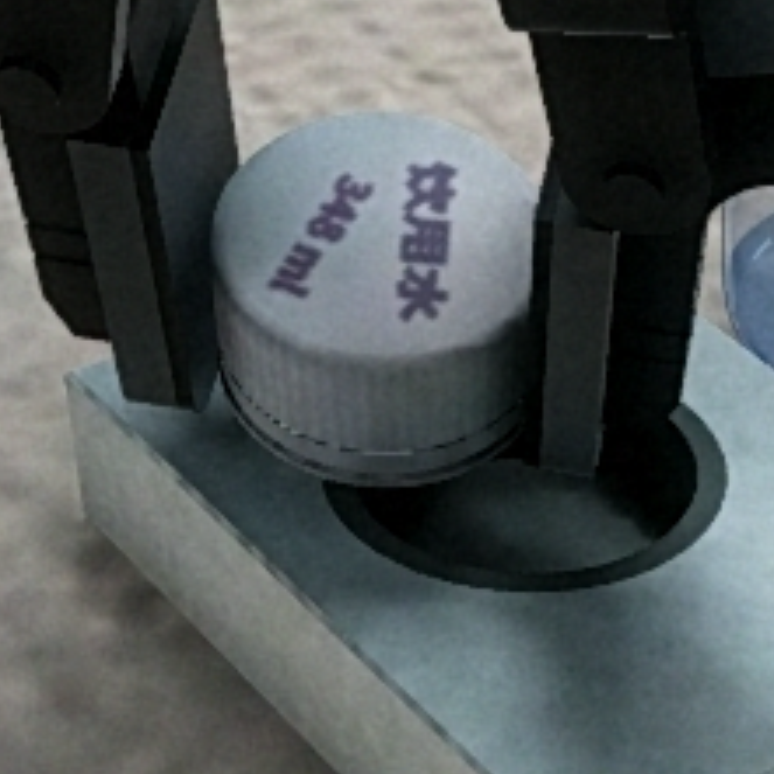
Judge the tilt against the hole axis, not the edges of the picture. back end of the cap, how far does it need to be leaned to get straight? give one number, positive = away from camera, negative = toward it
+19°

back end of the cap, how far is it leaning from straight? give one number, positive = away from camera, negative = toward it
-19°

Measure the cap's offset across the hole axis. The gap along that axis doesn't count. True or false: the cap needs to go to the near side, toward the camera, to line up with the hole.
True

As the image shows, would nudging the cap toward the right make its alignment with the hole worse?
No
